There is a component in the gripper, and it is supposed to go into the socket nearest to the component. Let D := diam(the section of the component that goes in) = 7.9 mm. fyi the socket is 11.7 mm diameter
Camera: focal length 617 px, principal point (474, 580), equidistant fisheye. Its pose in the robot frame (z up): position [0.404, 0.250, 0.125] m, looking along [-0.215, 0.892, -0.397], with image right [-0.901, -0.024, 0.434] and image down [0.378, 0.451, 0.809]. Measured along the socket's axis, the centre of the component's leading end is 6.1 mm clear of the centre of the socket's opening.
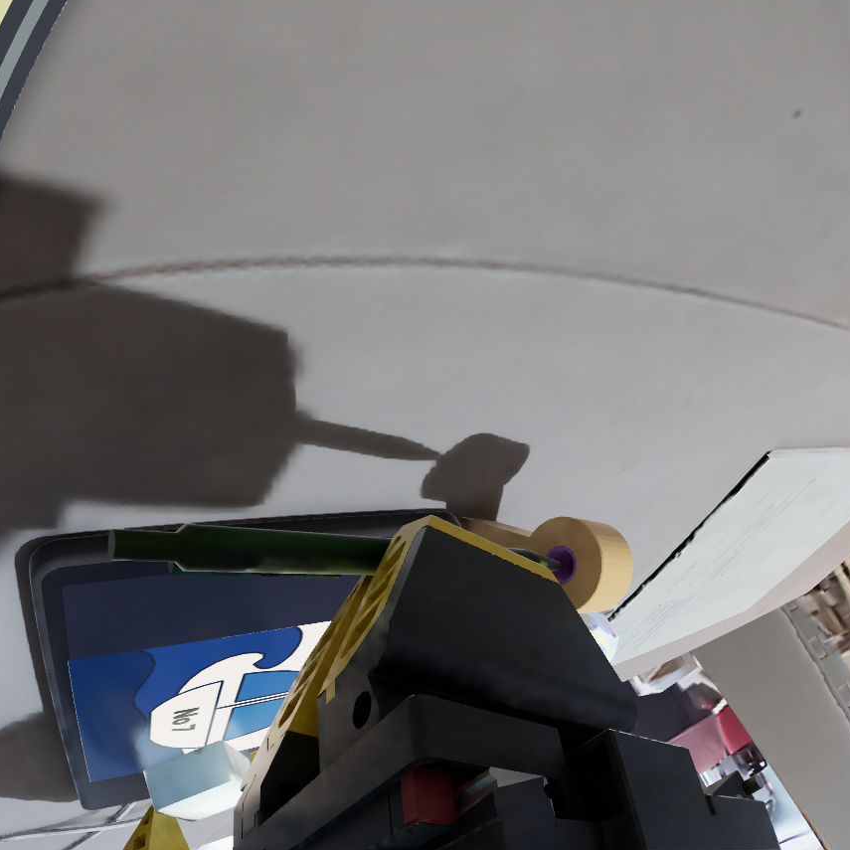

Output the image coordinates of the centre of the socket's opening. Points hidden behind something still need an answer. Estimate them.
(559, 565)

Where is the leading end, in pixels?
(559, 565)

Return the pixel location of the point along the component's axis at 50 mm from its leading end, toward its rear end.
(459, 560)

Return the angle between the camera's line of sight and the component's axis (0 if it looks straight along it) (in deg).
34.3°

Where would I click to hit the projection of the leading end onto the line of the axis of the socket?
(550, 564)

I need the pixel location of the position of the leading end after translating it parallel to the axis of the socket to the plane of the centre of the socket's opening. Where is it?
(568, 566)

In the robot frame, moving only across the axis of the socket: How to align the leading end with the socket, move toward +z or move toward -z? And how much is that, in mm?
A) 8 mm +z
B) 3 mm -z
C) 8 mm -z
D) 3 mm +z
B

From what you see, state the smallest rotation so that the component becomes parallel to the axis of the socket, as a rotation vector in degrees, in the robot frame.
[0, 0, -1]

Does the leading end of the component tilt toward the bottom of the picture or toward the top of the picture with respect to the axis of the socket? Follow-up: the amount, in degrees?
up, 0.1°

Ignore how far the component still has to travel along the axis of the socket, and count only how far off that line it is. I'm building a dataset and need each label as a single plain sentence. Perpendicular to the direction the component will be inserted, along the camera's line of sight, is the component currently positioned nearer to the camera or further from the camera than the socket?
It is positioned nearer to the camera.

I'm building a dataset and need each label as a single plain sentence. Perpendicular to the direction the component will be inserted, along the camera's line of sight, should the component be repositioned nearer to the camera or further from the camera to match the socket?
It should be repositioned further from the camera.

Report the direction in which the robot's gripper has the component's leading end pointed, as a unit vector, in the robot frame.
[-0.76, 0.65, 0.01]

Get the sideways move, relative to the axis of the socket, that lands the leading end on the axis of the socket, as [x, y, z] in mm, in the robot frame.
[1.8, 2.0, -2.5]
